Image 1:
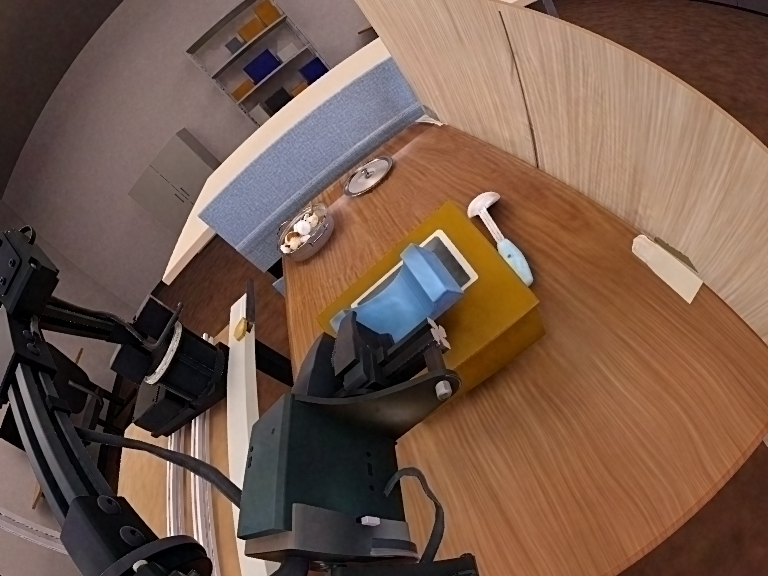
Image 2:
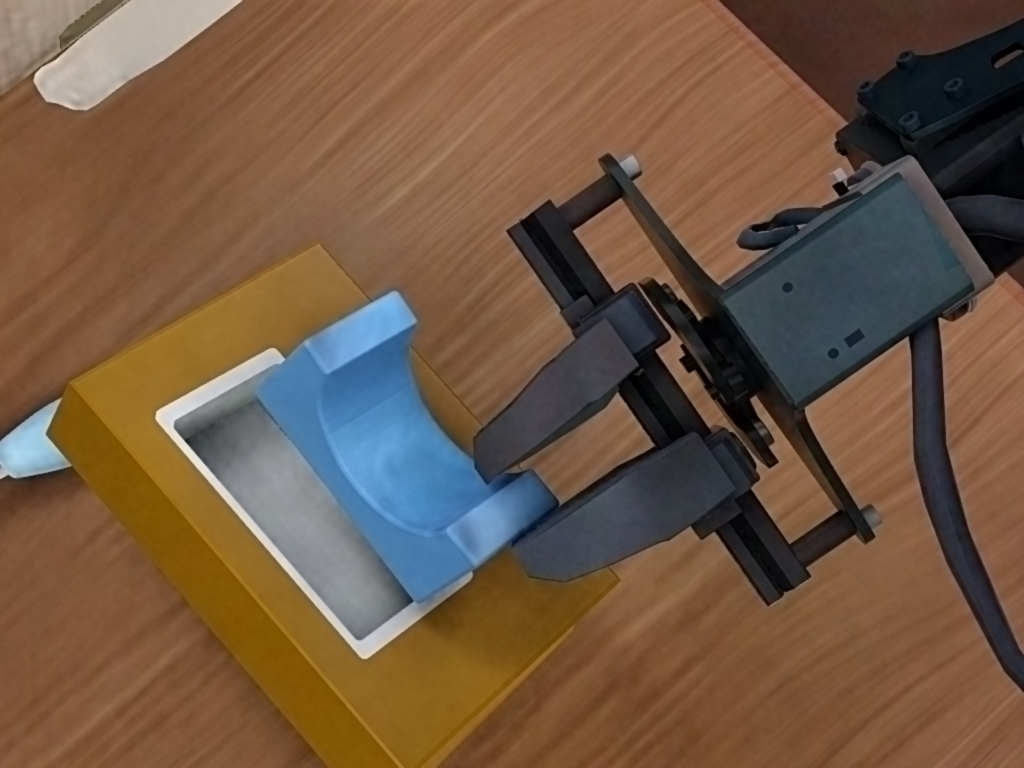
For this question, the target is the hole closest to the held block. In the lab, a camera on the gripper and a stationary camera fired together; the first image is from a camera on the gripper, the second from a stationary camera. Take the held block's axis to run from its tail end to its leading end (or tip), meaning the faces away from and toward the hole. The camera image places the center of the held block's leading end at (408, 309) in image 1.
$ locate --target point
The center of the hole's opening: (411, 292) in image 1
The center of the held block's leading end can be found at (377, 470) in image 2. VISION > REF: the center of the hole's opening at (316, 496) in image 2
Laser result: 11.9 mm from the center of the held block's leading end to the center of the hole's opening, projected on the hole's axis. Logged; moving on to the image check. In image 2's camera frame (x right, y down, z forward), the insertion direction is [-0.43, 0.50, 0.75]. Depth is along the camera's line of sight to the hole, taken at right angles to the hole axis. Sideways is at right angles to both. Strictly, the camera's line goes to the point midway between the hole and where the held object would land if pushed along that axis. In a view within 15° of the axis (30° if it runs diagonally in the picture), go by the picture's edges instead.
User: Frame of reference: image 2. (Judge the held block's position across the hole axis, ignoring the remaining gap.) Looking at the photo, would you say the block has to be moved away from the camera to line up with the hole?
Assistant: No
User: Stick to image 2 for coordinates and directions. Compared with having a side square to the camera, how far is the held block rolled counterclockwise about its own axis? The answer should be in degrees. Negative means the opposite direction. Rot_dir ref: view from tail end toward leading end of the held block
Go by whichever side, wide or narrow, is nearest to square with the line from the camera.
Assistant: -3.8
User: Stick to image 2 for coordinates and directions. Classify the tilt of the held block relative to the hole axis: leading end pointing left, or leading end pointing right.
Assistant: left
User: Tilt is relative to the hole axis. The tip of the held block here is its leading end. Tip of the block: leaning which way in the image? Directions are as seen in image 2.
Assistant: Left
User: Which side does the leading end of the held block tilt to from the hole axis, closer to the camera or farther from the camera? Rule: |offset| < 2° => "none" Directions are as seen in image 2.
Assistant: farther
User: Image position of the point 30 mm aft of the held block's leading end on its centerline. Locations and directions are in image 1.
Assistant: (385, 308)
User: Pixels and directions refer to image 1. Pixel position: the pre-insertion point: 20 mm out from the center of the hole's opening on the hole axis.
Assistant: (401, 288)
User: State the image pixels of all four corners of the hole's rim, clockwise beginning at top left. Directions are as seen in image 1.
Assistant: (355, 305), (436, 234), (473, 277), (385, 348)
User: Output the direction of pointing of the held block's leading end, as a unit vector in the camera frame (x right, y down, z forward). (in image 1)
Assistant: [0.44, 0.07, 0.89]
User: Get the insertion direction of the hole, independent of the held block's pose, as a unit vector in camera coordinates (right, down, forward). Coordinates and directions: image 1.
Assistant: [0.35, 0.12, 0.93]
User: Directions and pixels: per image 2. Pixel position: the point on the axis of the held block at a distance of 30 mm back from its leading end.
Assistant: (436, 420)
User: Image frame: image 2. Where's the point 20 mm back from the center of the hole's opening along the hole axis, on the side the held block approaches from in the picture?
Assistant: (347, 457)
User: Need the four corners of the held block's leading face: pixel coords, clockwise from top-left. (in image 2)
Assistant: (251, 392), (339, 336), (498, 544), (418, 610)
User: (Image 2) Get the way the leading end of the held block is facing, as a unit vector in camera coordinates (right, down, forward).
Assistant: [-0.49, 0.41, 0.77]
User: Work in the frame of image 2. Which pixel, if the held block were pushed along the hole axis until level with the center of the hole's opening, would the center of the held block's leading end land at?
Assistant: (359, 493)
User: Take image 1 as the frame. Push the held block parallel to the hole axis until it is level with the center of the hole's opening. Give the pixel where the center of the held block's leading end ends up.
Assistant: (414, 310)
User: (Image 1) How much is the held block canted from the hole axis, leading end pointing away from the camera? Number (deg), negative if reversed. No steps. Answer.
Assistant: -4.6
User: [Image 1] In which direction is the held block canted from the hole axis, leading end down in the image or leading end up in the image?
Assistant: up
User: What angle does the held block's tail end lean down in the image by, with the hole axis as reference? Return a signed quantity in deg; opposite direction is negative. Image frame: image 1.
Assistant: +4.6
